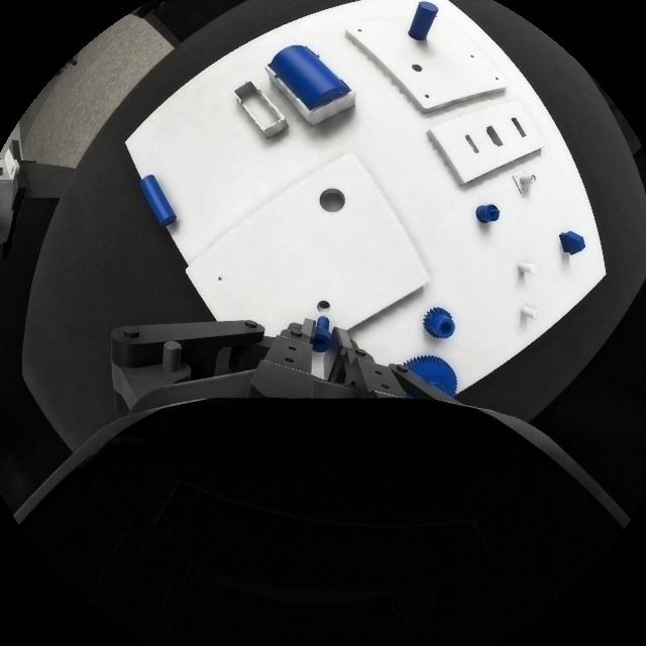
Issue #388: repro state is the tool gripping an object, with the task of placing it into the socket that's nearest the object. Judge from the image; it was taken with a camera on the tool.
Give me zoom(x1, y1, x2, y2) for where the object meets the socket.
zoom(270, 260, 380, 370)
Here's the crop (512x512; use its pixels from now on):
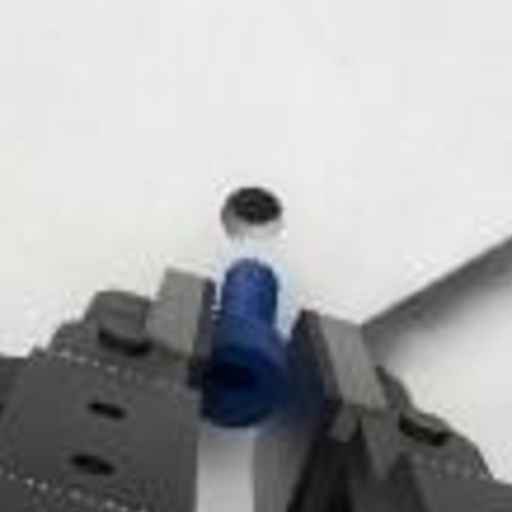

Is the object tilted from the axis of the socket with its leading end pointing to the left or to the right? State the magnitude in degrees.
right, 1°

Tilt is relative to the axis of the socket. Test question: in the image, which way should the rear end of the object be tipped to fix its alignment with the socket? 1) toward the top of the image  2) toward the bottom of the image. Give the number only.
1

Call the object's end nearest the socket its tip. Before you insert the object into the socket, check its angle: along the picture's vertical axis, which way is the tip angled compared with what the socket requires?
Up

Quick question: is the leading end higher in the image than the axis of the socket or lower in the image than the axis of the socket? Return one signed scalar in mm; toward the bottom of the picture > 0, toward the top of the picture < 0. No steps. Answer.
7.7

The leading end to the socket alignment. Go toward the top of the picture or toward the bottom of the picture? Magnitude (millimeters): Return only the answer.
up, 7.7 mm
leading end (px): (251, 283)
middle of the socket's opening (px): (251, 217)
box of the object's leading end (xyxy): [223, 258, 279, 308]
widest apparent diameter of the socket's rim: 61 px
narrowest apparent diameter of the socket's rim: 59 px
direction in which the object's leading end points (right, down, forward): [0.08, -0.46, 0.89]

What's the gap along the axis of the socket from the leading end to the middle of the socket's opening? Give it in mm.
Unclear when looking along the axis: about 3 to 22 mm. A side view would help.
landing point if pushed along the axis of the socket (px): (254, 267)
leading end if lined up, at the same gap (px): (248, 231)
